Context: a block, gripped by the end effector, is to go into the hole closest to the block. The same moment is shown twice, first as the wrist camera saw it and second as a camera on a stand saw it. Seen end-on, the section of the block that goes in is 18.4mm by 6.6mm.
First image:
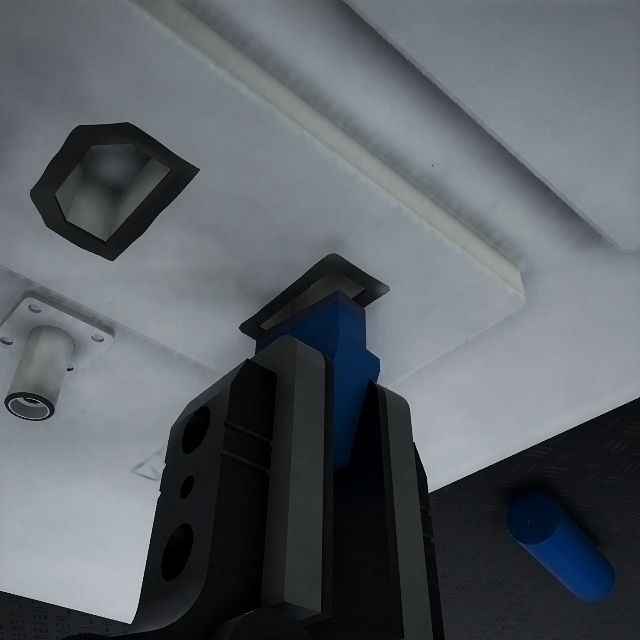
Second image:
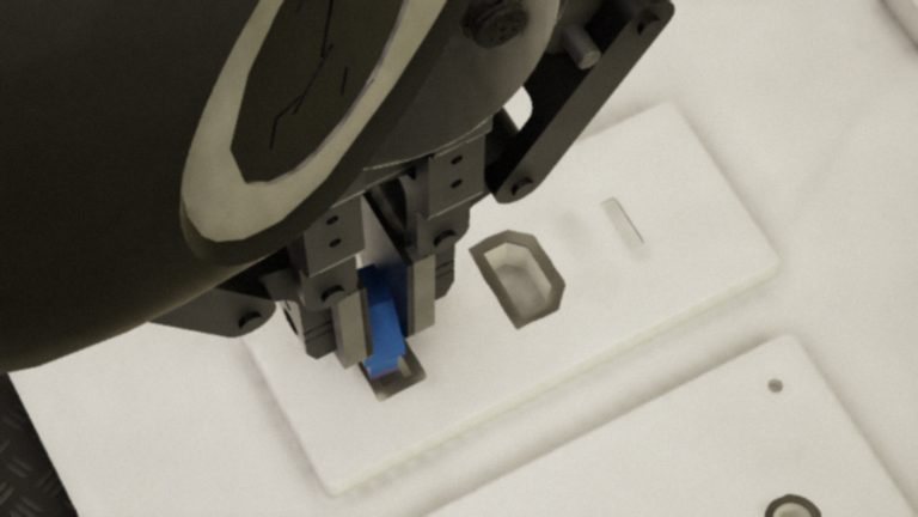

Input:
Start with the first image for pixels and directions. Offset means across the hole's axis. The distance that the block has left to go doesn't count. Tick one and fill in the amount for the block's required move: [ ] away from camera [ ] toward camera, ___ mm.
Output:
Toward camera, 2 mm
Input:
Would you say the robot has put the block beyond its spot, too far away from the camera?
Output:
Yes
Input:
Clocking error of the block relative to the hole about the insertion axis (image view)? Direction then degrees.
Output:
CW 7 deg
